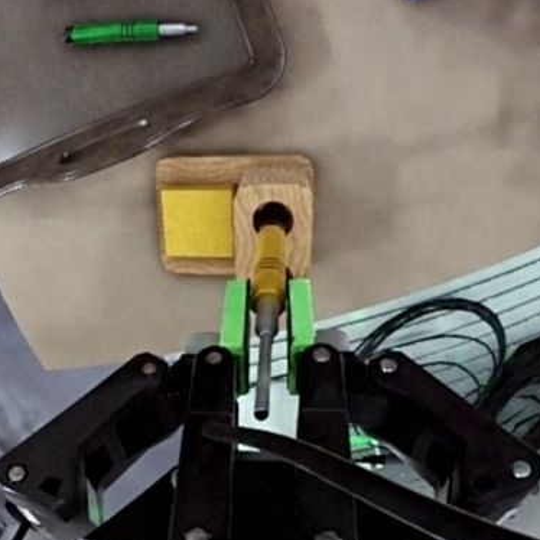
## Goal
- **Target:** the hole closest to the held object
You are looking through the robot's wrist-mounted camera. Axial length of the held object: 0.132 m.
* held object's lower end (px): (272, 231)
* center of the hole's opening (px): (273, 221)
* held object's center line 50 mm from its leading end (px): (269, 274)
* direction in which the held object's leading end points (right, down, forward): [0.07, -0.24, 0.97]
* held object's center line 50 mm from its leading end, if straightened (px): (269, 273)
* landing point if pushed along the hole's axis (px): (273, 215)
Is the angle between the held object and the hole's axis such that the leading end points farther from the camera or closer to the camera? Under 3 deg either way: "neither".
neither
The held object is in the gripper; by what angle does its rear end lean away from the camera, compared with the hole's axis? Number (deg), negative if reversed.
1
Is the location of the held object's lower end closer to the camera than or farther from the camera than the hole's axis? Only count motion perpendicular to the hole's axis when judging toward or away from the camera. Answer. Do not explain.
closer
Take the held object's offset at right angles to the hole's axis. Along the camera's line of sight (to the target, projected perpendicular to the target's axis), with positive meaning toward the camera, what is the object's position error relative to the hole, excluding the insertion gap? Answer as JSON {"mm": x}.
{"mm": 4}
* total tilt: 1 deg
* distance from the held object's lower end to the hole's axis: 4 mm
